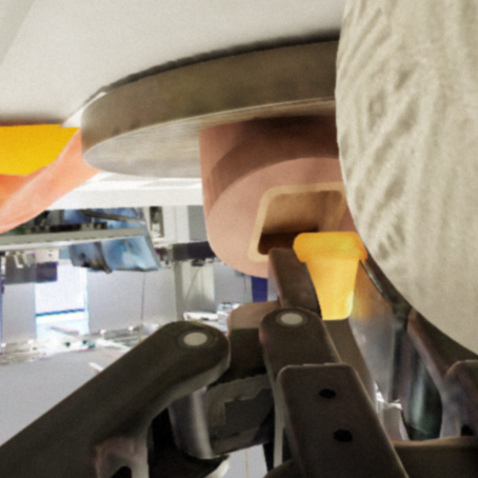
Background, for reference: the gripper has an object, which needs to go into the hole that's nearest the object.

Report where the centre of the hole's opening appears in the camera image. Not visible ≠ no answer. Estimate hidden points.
(298, 223)
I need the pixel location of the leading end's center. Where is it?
(320, 262)
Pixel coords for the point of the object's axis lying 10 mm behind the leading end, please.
(326, 286)
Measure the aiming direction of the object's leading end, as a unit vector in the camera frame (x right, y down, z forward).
[-0.04, -0.48, 0.88]
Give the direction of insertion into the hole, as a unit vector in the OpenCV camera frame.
[-0.12, -0.70, 0.71]
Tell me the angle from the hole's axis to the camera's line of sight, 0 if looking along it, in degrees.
51°
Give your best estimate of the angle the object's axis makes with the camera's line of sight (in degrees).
38°
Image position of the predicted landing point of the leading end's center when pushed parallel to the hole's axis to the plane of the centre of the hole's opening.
(313, 238)
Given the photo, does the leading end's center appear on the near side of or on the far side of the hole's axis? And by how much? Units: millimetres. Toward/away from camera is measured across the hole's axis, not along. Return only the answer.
far side, 7 mm
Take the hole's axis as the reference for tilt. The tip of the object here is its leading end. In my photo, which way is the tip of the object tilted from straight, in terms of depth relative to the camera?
Away from the camera
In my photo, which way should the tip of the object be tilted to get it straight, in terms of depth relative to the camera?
Toward the camera
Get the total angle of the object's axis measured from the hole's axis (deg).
16°
